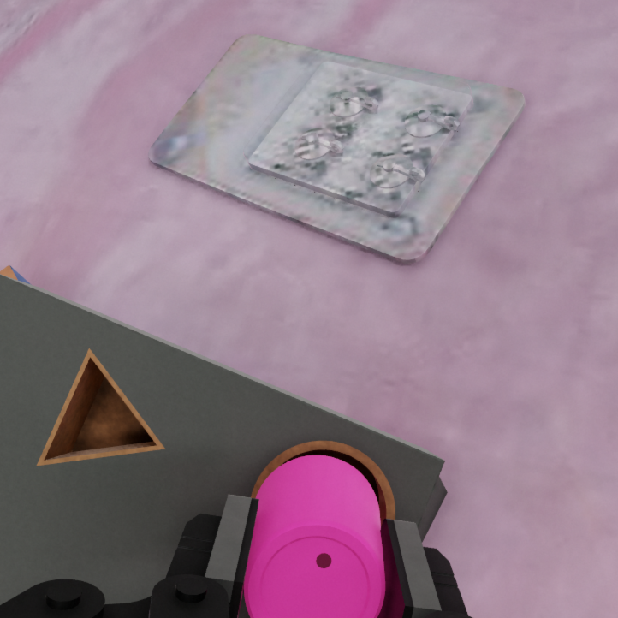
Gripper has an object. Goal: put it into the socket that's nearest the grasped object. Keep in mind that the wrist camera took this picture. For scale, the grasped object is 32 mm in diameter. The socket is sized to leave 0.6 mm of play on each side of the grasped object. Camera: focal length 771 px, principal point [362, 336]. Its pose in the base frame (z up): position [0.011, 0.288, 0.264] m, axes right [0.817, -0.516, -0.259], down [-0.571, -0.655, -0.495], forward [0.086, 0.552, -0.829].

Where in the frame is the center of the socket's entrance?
[322, 513]
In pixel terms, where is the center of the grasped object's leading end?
[316, 516]
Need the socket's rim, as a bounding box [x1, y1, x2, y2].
[258, 449, 386, 577]
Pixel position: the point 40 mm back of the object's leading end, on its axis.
[319, 578]
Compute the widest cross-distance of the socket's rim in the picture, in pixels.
129 px
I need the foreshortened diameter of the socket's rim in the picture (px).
127 px
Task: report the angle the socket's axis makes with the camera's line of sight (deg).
9.7°
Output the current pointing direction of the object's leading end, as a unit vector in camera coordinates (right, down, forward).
[-0.08, -0.08, 0.99]
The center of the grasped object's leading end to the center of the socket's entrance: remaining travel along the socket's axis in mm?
Hard to tell when looking along the axis: probably 0 to 9 mm. A side view would settle it.
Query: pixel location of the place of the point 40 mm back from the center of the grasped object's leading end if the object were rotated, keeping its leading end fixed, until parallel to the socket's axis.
[317, 551]
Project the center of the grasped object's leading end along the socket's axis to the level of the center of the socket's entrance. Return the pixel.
[316, 512]
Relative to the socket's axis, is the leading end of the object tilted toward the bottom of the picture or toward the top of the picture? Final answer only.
Up
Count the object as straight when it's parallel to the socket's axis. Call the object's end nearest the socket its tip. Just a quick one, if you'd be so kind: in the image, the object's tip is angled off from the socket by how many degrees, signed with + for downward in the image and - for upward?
-7.8°
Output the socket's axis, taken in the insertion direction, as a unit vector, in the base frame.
[0.00, 0.55, -0.84]
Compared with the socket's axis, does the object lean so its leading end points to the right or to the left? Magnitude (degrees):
Left, 0.6°
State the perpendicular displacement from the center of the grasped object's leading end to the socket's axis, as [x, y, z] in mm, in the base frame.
[1.2, -1.0, -0.6]
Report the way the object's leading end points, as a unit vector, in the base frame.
[0.07, 0.64, -0.77]
